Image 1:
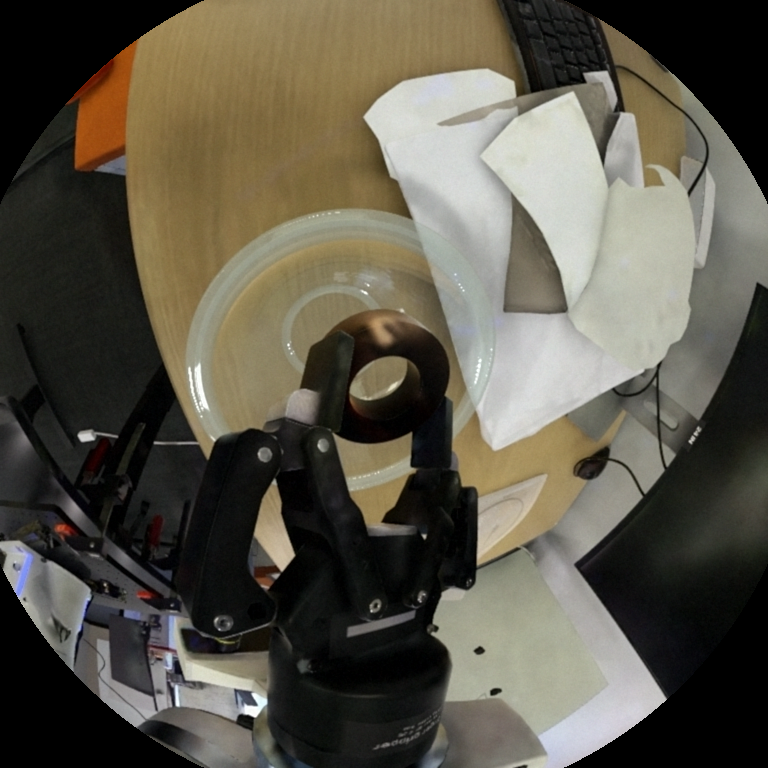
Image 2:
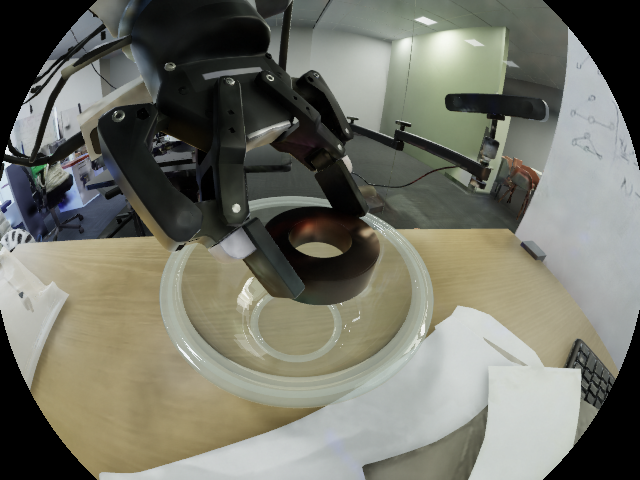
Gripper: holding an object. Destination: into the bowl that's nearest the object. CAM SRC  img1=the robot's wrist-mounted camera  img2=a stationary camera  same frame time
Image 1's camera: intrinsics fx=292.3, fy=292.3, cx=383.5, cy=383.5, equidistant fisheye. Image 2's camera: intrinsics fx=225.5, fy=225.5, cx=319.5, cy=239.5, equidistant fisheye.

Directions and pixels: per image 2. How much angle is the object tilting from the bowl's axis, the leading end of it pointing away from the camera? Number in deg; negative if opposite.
1.4

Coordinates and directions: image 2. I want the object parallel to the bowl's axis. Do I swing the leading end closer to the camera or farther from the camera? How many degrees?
Closer, 1.4°

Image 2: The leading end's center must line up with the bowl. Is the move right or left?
Left

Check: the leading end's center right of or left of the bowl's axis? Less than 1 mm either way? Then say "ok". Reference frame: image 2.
Right

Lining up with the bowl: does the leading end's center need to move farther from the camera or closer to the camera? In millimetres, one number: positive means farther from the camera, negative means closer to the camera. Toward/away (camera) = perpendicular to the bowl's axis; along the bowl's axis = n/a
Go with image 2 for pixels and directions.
8.1
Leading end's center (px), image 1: x=374, y=370
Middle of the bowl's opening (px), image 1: x=355, y=388
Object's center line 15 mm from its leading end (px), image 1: x=384, y=386
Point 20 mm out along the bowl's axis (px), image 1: x=363, y=411
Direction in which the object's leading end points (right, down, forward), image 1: [-0.31, -0.52, 0.80]
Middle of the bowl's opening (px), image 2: x=297, y=255
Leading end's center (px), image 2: x=318, y=261
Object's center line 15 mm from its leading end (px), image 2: x=320, y=241
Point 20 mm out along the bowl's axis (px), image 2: x=298, y=229
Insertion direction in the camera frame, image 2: [-0.09, 0.80, 0.59]
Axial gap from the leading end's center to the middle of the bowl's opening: 4.1 mm
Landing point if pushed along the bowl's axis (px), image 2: x=317, y=266
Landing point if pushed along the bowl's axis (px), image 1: x=372, y=367
